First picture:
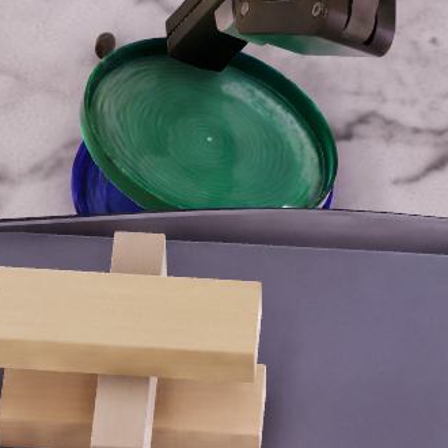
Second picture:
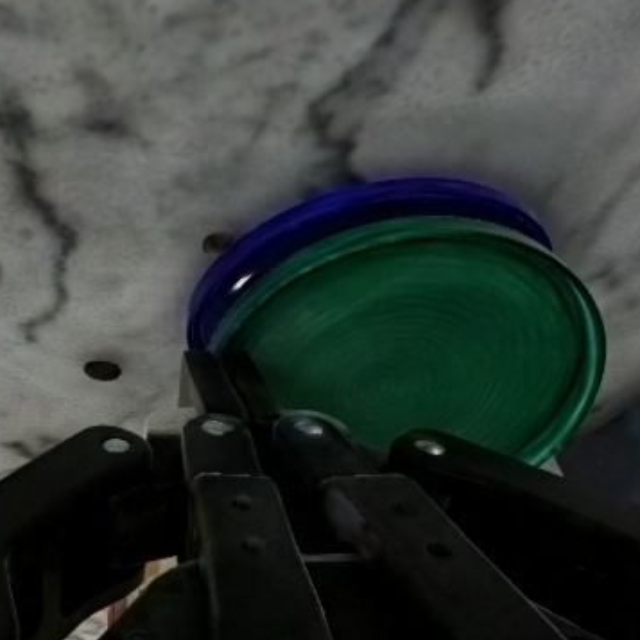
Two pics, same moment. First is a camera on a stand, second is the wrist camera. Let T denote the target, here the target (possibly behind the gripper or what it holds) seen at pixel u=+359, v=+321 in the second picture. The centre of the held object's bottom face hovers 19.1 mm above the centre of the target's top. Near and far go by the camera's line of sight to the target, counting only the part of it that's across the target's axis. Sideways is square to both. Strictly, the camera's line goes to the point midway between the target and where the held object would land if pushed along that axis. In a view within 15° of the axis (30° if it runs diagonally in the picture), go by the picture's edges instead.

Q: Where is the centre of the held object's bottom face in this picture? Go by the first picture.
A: (205, 144)

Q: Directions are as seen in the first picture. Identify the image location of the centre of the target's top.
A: (202, 179)

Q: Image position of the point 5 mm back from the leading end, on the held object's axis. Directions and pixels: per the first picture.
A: (209, 134)

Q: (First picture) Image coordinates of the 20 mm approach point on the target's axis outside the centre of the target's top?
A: (201, 143)

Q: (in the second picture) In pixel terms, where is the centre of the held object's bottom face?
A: (381, 381)

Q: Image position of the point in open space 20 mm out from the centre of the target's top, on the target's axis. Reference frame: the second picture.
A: (380, 388)

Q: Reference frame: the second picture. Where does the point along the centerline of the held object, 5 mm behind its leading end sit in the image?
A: (387, 395)

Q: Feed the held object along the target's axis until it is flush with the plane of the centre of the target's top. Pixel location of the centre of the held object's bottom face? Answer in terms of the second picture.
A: (361, 318)

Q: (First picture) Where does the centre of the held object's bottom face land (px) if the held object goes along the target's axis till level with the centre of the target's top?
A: (206, 179)

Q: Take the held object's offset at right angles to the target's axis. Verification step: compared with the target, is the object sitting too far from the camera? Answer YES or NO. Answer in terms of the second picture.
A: NO

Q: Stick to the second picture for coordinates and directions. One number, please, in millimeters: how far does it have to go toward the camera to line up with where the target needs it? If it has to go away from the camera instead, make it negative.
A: -1.2 mm

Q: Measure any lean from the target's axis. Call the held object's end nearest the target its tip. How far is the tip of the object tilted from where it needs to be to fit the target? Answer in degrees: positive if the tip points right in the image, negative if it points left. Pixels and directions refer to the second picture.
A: -3°

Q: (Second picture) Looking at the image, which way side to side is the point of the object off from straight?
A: Left

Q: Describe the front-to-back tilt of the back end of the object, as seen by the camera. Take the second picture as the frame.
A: Leaning toward the camera

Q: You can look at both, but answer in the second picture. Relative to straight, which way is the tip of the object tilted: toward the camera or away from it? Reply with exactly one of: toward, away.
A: away

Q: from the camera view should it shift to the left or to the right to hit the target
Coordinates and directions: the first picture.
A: to the left

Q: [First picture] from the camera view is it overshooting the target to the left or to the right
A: to the right
